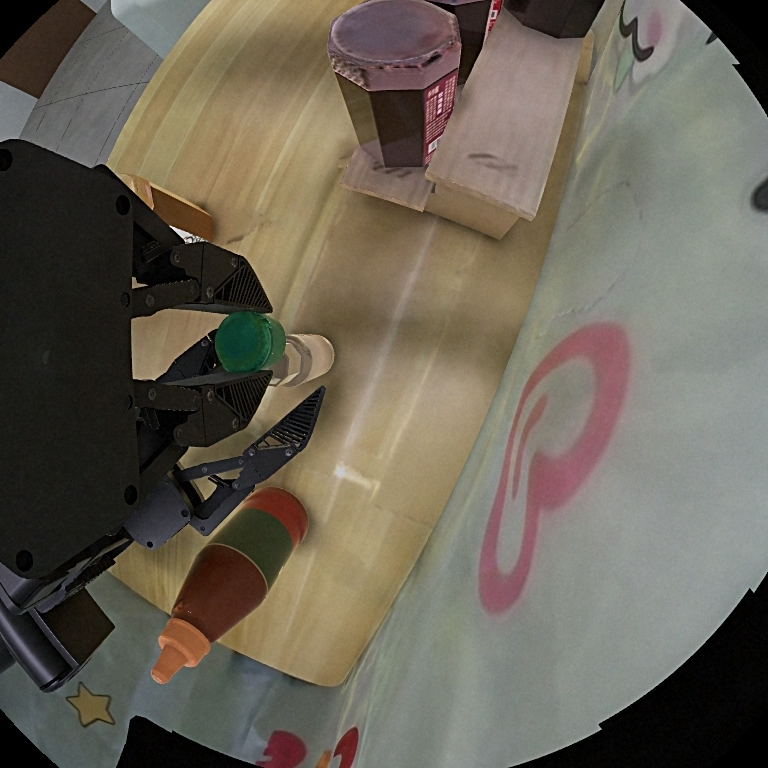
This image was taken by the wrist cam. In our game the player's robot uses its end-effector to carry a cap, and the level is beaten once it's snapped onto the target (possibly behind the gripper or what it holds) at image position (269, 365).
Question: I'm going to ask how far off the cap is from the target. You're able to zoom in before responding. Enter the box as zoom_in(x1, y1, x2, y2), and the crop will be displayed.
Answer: zoom_in(190, 240, 360, 410)
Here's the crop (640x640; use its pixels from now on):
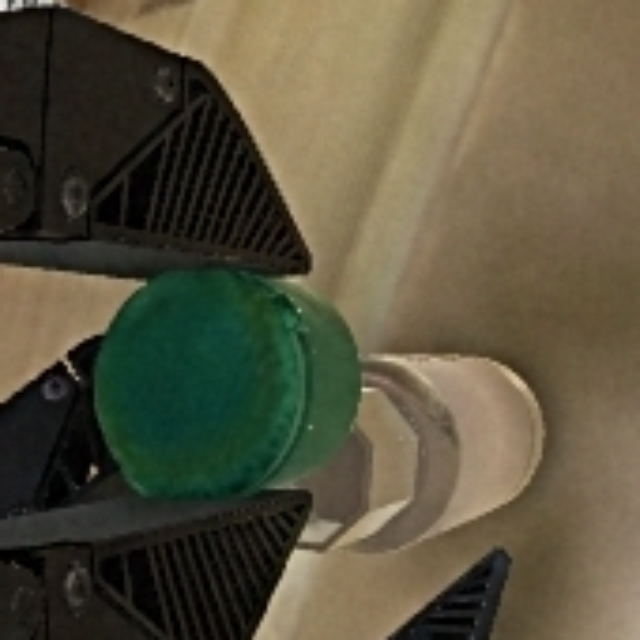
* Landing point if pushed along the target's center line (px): (282, 381)
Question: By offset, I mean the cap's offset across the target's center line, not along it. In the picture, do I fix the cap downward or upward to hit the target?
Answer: Fix it downward in the picture.
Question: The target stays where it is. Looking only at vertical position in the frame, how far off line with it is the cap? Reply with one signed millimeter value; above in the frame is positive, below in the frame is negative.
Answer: +14.8 mm
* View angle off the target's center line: 25°
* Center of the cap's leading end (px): (268, 382)
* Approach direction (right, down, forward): [0.09, -0.14, 0.99]
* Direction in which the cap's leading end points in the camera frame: [0.10, -0.13, 0.99]
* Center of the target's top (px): (297, 470)
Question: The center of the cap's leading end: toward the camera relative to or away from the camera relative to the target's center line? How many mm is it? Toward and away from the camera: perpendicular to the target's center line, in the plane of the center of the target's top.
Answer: Away, 0.9 mm
